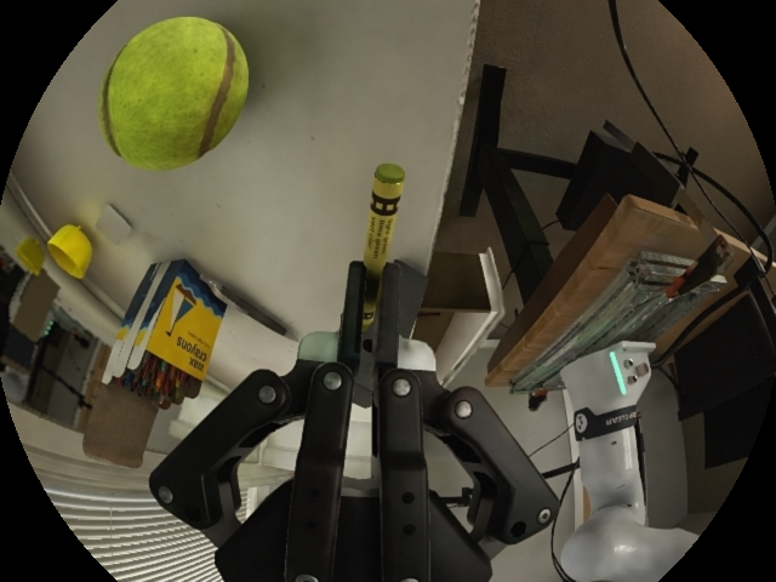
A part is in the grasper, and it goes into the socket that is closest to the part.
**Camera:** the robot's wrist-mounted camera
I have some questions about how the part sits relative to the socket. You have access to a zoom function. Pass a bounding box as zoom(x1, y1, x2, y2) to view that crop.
zoom(310, 230, 440, 360)
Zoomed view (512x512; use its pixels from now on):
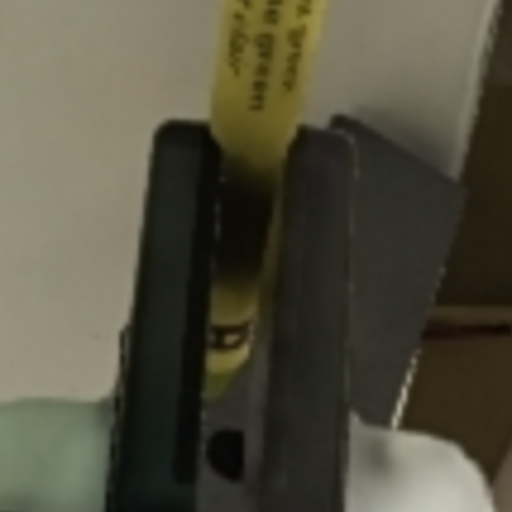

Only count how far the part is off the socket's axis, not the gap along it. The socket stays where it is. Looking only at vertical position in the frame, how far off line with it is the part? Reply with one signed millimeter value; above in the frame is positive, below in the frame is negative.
+4.9 mm

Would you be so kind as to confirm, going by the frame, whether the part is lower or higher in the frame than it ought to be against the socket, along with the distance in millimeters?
Higher, 4.9 mm

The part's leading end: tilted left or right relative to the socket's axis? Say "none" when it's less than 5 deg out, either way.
Right

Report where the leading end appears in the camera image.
(209, 390)

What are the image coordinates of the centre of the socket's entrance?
(232, 455)

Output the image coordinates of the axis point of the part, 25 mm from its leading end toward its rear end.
(225, 295)

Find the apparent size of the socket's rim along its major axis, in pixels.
57

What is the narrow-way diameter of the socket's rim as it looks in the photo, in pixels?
49

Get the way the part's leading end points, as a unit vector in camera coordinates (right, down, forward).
[-0.14, 0.55, 0.82]

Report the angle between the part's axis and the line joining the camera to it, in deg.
25.5

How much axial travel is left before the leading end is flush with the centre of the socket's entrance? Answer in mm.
8.3 mm

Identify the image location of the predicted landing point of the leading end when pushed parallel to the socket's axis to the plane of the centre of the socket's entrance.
(189, 414)
